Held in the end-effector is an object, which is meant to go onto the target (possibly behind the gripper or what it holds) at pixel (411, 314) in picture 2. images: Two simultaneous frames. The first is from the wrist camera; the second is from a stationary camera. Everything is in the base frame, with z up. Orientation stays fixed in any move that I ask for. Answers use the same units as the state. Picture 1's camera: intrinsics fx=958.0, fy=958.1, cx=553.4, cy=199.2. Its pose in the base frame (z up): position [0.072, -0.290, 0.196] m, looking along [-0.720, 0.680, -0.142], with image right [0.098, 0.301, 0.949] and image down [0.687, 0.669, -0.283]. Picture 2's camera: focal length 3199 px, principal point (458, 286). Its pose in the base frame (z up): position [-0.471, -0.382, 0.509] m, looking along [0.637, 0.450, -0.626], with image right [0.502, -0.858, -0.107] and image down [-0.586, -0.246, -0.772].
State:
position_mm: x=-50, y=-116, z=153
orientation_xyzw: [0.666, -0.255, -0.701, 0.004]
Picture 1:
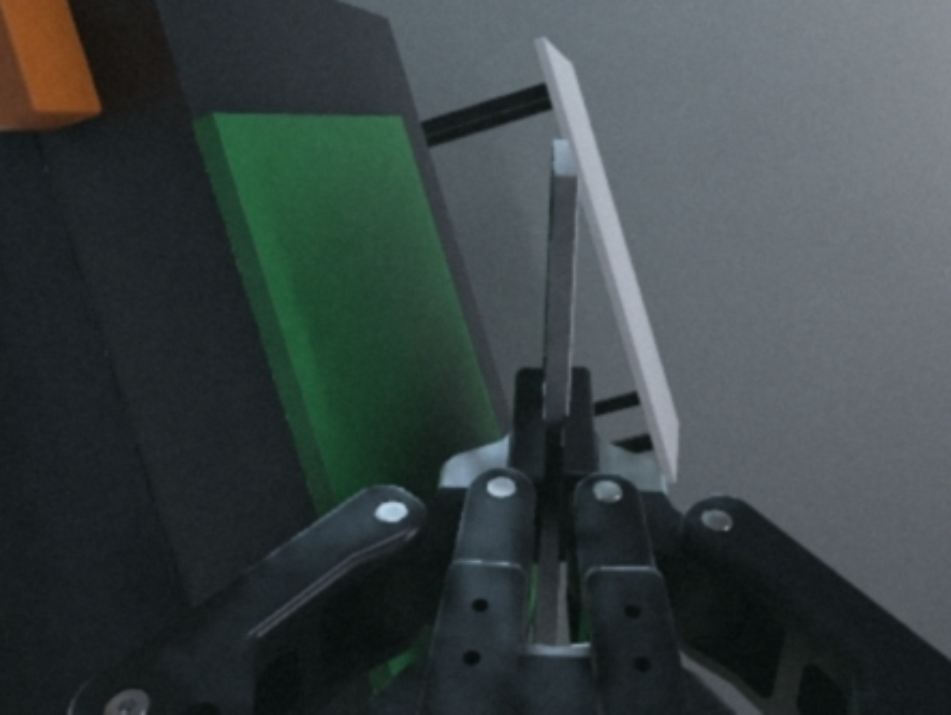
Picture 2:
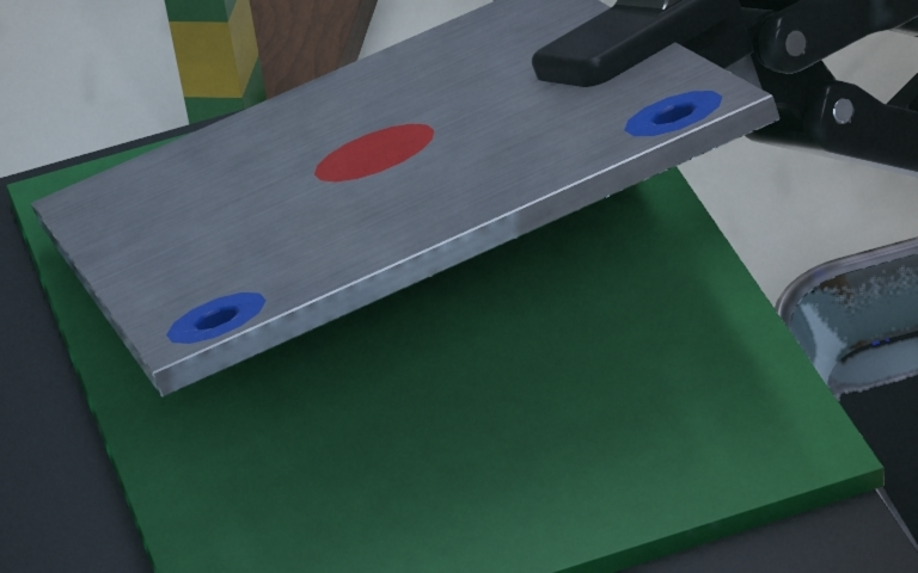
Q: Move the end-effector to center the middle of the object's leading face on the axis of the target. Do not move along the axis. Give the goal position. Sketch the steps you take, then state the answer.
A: Now at x=-50, y=-116, z=153
Move by x=-1, y=-3, z=0
x: -50 - 1 = -51
y: -116 - 3 = -119
z: 153 + 0 = 153
Final answer: x=-51, y=-119, z=153
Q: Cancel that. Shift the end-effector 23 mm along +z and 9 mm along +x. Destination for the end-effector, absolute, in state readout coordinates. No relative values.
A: x=-41, y=-116, z=176
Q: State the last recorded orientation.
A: [0.666, -0.255, -0.701, 0.004]
